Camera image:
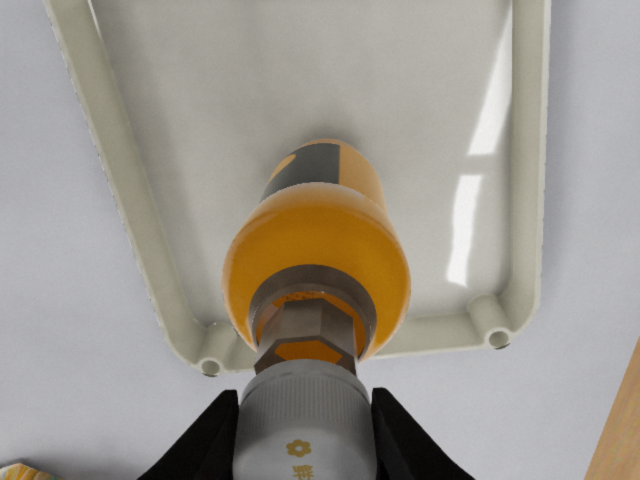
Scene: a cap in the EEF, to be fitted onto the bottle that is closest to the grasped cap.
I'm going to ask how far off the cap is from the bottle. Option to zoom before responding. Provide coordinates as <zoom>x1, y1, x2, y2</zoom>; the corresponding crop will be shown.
<zoom>160, 210, 430, 480</zoom>
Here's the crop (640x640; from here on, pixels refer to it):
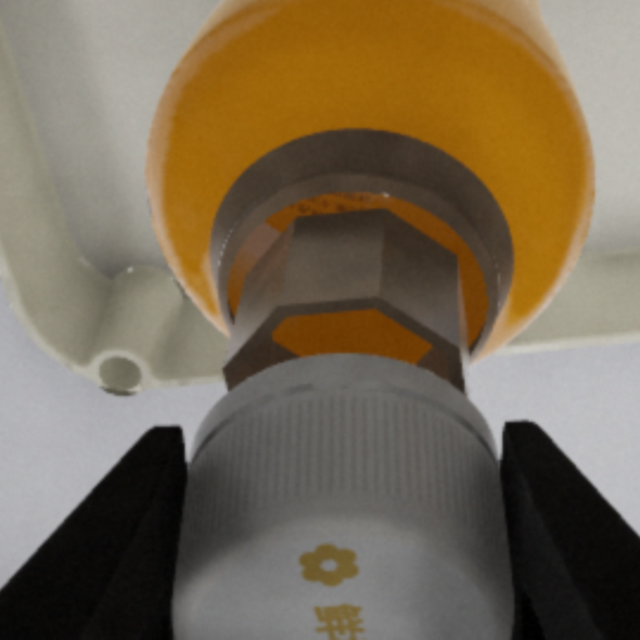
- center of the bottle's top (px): (347, 397)
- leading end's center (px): (344, 469)
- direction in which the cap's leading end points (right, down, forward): [-0.02, -0.47, 0.88]
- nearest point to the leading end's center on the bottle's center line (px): (344, 421)
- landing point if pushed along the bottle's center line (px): (346, 444)
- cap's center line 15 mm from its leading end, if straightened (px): (332, 593)
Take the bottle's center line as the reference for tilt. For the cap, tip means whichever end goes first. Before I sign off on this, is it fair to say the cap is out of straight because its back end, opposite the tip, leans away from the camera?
Yes
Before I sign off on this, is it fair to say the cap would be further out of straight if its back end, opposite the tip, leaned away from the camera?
Yes
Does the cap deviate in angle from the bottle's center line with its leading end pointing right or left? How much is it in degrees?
left, 4°
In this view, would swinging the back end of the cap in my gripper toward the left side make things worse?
No
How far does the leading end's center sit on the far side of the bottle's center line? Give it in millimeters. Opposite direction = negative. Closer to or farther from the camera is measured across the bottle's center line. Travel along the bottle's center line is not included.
6.2
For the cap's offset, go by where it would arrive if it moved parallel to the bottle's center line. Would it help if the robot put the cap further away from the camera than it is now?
No
